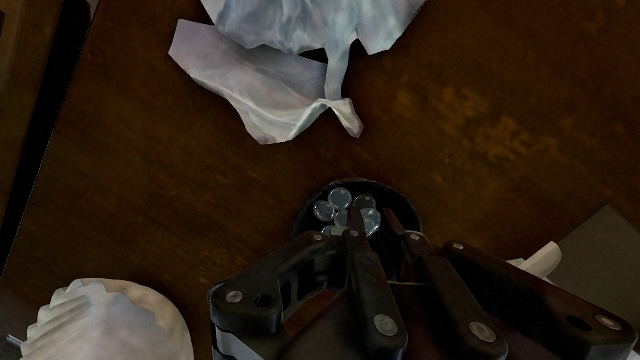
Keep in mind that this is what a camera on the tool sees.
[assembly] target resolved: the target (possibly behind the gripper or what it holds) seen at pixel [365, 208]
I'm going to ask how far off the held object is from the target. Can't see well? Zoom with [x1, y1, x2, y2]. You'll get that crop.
[310, 160, 410, 260]
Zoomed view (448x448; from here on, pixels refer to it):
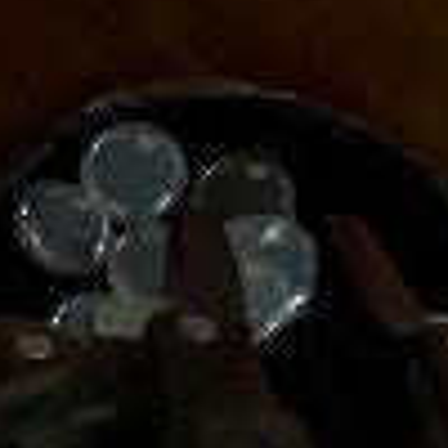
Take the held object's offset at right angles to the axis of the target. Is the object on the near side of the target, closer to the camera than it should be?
Yes
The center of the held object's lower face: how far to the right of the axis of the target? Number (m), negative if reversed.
-0.001
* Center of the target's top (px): (246, 215)
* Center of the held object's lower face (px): (255, 261)
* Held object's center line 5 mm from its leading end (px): (260, 278)
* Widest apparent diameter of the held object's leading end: 118 px
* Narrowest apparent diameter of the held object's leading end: 101 px
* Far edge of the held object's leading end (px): (270, 308)
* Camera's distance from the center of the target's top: 19.6 cm
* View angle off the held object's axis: 31 degrees
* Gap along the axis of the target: 0.023 m
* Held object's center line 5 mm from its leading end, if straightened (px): (260, 275)
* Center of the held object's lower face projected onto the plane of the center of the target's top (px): (239, 204)
